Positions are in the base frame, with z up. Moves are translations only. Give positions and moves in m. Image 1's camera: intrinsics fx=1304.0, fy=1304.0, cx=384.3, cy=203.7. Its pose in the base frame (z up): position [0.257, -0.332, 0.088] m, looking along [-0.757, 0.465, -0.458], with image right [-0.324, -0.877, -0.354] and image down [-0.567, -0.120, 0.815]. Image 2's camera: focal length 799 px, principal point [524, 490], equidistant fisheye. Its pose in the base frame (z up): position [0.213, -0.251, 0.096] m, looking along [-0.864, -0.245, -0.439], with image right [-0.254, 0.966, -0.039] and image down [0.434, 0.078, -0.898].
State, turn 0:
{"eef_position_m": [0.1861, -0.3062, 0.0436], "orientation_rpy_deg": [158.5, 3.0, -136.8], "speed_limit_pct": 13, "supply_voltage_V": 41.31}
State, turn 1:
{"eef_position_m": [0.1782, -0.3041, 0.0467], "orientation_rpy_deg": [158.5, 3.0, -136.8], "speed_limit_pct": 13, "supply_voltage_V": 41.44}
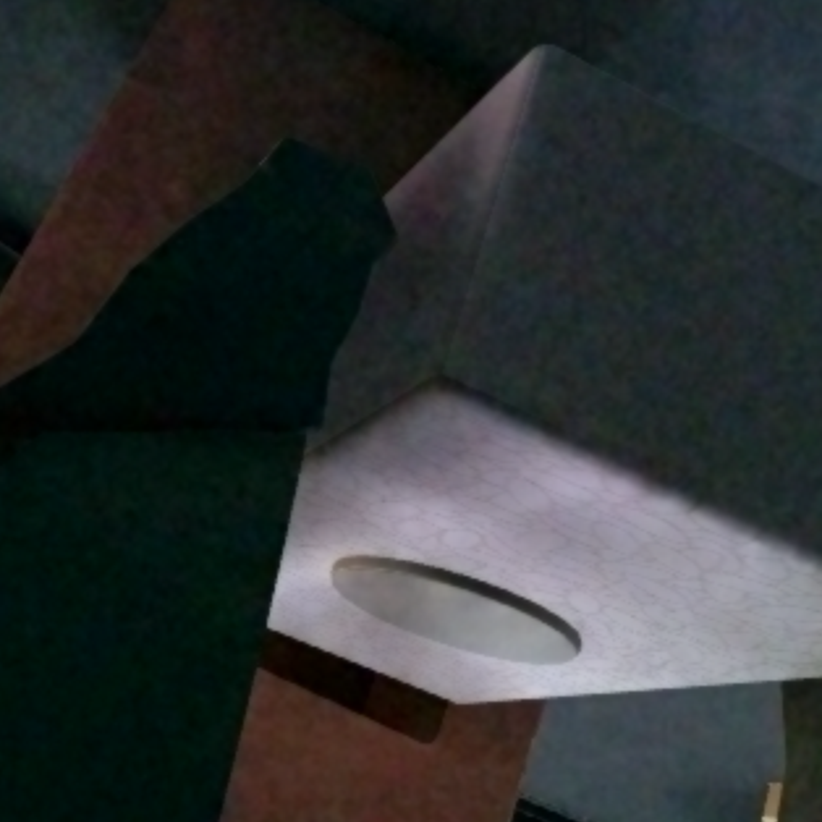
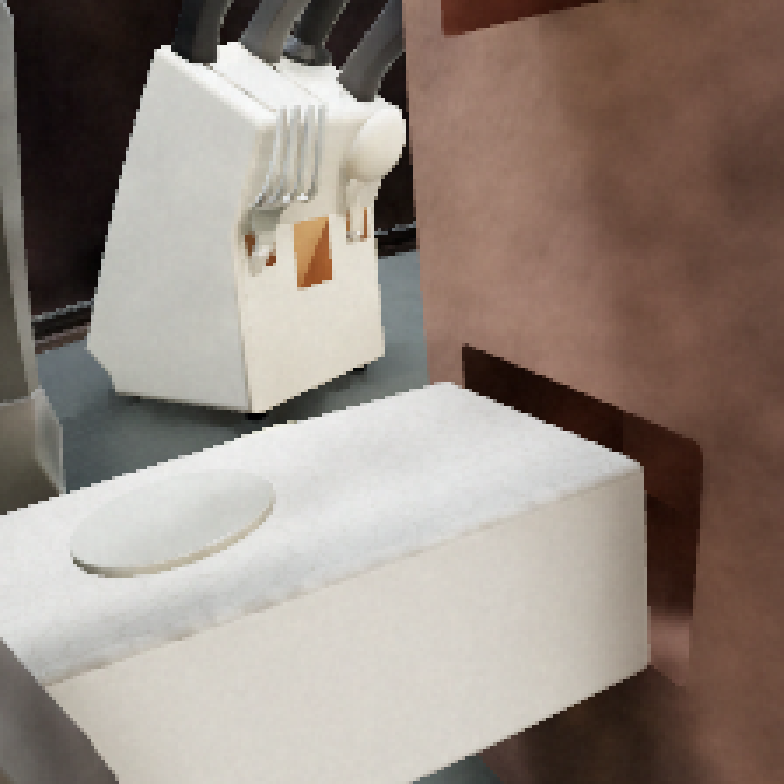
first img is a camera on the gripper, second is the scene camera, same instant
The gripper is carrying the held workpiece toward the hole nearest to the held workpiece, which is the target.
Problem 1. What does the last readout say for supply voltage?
41.44 V
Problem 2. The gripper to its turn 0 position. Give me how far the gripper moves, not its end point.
[0.0079, -0.0021, -0.0031]
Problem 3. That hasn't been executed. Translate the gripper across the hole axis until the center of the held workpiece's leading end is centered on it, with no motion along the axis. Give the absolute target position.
[0.1797, -0.3025, 0.0484]
